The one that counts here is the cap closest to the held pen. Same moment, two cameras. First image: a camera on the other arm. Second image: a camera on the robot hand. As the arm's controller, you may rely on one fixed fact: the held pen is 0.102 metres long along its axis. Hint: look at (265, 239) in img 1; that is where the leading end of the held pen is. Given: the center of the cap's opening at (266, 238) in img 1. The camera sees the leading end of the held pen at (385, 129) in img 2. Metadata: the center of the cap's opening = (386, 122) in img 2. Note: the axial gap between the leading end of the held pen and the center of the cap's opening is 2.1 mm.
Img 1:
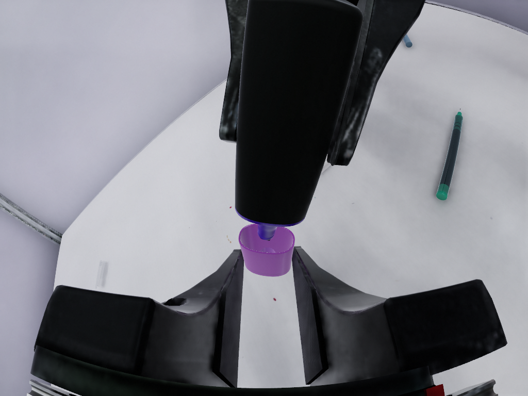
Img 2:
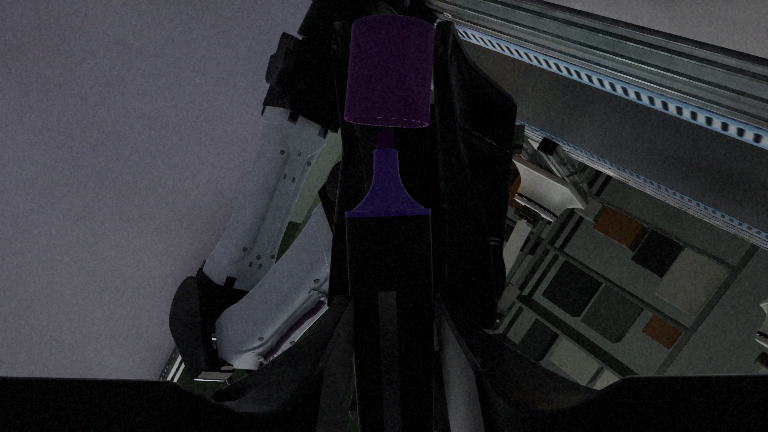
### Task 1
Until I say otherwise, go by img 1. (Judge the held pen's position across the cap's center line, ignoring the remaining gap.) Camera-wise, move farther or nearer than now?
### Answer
Farther
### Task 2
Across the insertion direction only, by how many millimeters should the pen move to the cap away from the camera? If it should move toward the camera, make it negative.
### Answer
+1.8 mm
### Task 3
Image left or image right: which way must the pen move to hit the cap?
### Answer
Image right
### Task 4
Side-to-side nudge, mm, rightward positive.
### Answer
0.7 mm
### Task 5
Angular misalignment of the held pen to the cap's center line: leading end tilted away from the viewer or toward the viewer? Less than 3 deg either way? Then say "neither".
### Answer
neither
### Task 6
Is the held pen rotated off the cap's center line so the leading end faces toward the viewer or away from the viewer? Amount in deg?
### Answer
1 deg away
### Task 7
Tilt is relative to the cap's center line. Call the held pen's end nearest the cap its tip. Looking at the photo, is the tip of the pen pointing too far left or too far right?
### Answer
It's pointing too far left.
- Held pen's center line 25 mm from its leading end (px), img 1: (270, 208)
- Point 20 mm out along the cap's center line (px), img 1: (265, 214)
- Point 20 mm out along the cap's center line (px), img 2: (381, 185)
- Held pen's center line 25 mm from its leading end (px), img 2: (388, 207)
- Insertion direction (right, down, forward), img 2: [0.08, -1.00, -0.04]
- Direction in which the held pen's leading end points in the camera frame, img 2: [-0.04, -1.00, -0.02]
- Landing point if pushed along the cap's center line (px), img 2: (385, 123)
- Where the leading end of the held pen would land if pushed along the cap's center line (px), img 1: (265, 241)
